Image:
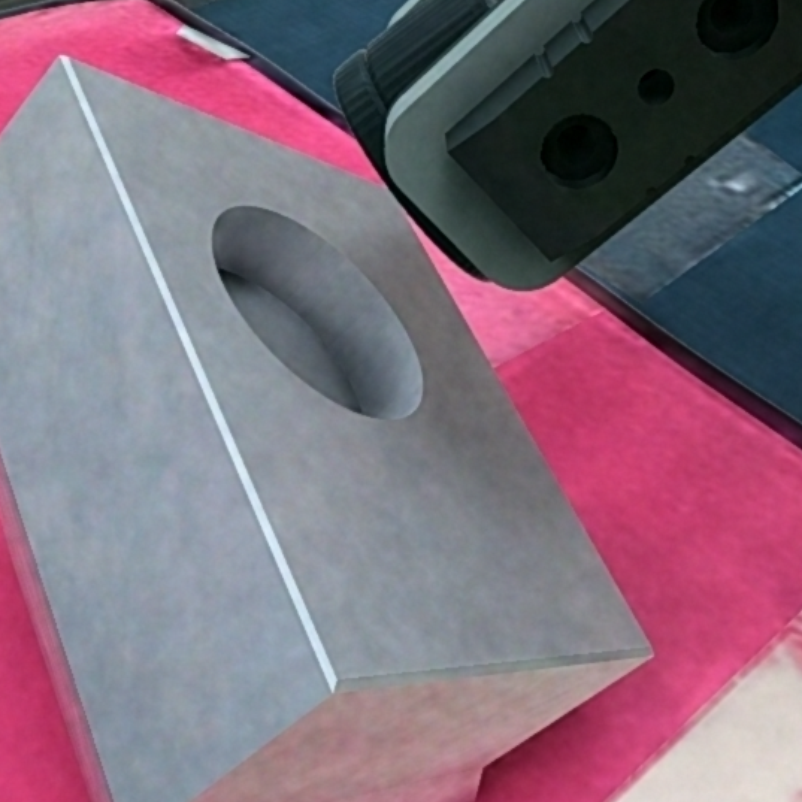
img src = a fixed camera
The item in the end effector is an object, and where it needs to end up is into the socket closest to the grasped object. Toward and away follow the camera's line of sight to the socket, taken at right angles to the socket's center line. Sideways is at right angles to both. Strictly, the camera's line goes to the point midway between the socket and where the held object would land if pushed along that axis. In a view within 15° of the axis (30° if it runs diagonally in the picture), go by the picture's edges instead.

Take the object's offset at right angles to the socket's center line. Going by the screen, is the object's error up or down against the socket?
The error is up on the screen.

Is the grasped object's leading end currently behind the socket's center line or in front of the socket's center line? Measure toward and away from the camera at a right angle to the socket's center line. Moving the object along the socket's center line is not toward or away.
In front

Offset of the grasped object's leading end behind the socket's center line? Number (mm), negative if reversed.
-2.4

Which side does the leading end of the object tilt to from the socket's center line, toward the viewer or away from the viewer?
Toward

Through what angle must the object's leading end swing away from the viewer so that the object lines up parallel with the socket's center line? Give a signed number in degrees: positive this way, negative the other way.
7

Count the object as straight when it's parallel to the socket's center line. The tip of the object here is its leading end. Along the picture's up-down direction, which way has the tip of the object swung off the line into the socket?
Upward

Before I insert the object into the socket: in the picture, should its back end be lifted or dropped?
Lifted
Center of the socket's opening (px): (322, 309)
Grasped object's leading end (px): (414, 179)
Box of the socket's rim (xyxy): [211, 205, 422, 419]
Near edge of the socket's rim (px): (276, 358)
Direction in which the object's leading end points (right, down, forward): [-0.78, 0.54, 0.31]
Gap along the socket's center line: 20.2 mm
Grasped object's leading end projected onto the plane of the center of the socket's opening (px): (297, 296)
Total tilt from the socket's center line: 10°
